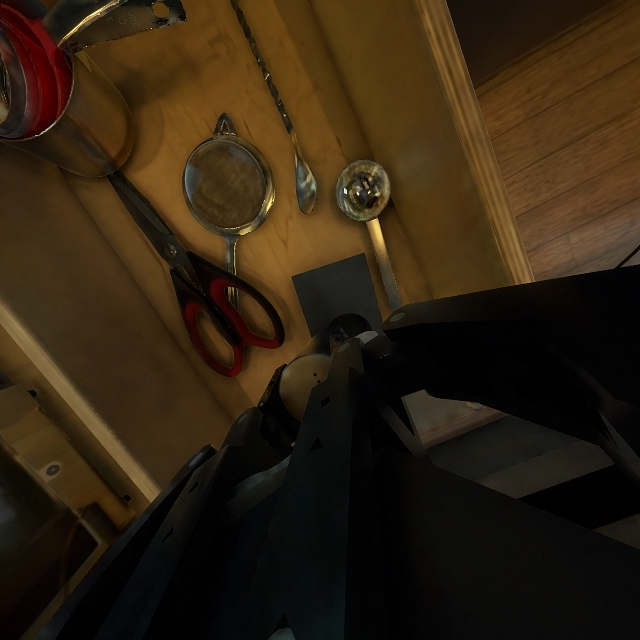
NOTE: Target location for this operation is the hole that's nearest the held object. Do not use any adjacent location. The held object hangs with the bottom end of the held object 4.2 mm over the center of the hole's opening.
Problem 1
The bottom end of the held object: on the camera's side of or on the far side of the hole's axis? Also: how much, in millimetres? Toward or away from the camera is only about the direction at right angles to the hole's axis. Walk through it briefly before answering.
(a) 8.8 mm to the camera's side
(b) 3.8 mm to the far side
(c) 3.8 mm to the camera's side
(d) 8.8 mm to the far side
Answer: Leading end at (330, 347), hole at (349, 336)
Gap along the axis ≈ 4.2 mm
Pushed straight in, it lands at (330, 345)
Its miss has a component of 4.4 px away from the camera
Scale that way ≈ 1.16 px/mm
Offset = 4.4 / 1.16 = 3.8 mm
Final answer: b
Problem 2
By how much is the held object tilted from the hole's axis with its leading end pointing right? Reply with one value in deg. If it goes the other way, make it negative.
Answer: 4
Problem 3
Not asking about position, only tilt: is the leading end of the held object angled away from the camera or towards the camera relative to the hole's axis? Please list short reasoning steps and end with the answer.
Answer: Leading end at (330, 347)
50 mm back along its center line: (324, 367)
If it were straight, that would be at (333, 376)
The difference has a component of 10.1 px towards the camera
At about 1.65 px/mm, that's 10.1 / 1.65 = 6.1 mm
Its back end leans asin(6.1 / 50) = 7° that way, so its leading end points away from the camera
Final answer: Away
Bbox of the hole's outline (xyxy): [325, 313, 373, 358]
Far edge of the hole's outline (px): (354, 358)
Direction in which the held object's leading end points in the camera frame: [0.12, -0.09, 0.99]
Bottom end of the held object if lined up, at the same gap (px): (349, 337)
